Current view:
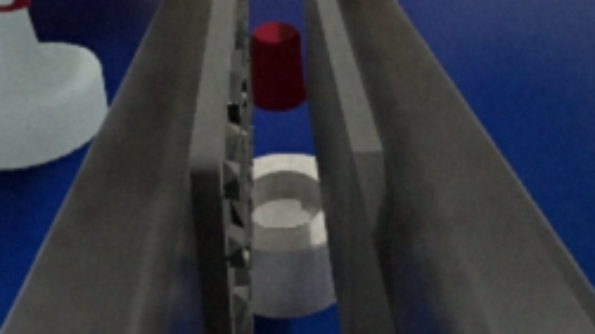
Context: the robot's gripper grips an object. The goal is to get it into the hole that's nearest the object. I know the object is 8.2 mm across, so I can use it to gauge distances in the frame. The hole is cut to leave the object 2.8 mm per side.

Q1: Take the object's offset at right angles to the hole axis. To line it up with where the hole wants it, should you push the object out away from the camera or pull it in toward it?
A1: Push out
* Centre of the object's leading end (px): (278, 95)
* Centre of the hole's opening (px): (283, 197)
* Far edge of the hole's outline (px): (281, 170)
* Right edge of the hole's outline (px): (325, 194)
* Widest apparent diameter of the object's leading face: 59 px
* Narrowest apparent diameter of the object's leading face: 32 px
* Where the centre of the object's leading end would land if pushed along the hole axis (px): (286, 225)
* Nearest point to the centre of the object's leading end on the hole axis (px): (275, 73)
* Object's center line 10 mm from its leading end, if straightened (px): (273, 31)
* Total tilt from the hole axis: 2 degrees
